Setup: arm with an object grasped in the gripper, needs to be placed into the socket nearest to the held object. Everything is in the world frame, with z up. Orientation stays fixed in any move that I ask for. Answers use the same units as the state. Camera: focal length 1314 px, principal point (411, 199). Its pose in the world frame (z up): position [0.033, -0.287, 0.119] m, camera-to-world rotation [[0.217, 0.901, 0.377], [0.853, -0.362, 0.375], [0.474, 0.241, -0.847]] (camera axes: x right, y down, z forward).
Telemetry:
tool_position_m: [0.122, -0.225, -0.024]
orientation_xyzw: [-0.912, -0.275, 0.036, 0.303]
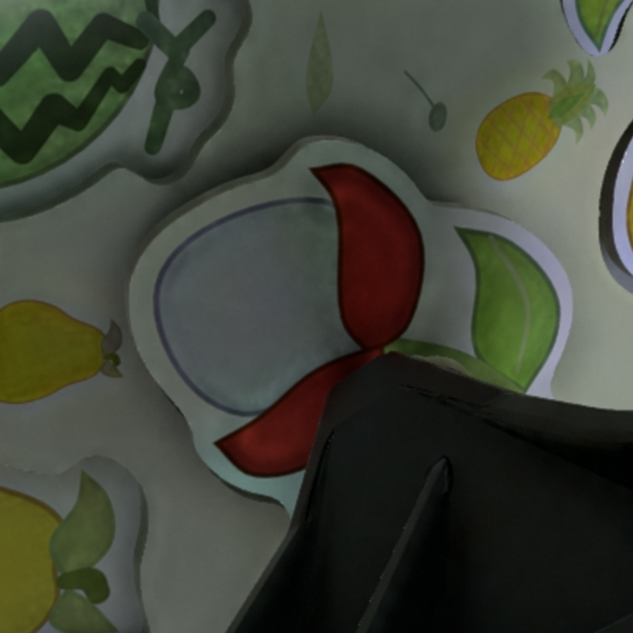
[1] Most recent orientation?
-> [-0.912, -0.275, 0.036, 0.303]
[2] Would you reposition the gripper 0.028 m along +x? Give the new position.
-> [0.150, -0.225, -0.024]
